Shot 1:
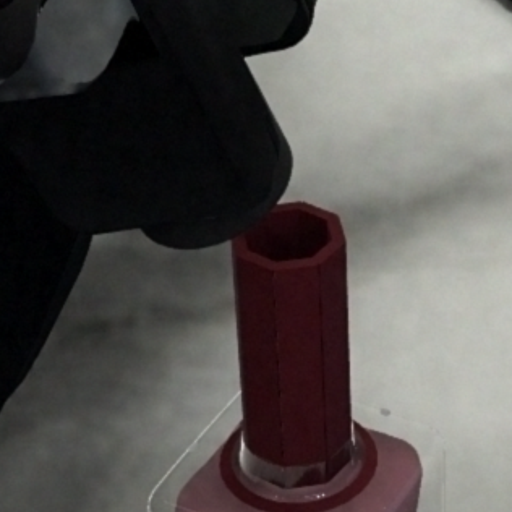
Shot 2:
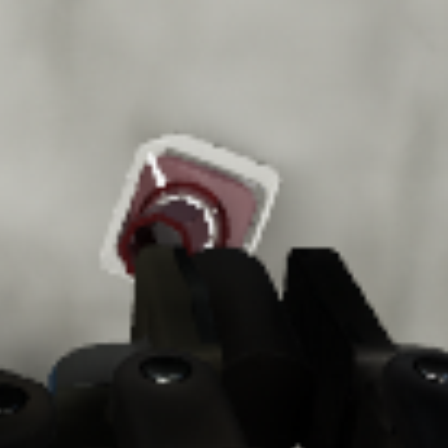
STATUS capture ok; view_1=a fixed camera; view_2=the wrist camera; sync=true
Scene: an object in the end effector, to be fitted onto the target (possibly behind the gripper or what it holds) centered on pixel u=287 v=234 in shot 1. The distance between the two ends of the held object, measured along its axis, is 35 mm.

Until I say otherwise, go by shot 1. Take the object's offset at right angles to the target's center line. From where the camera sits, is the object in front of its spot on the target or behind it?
in front

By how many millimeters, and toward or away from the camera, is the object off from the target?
10.6 mm toward the camera.

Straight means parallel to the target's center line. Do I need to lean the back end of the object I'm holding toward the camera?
No.

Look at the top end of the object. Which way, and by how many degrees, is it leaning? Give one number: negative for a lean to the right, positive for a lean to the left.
+18°

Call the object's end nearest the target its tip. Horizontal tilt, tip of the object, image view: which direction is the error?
Right

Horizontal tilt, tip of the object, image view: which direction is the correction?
Left

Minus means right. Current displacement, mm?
7.3 mm
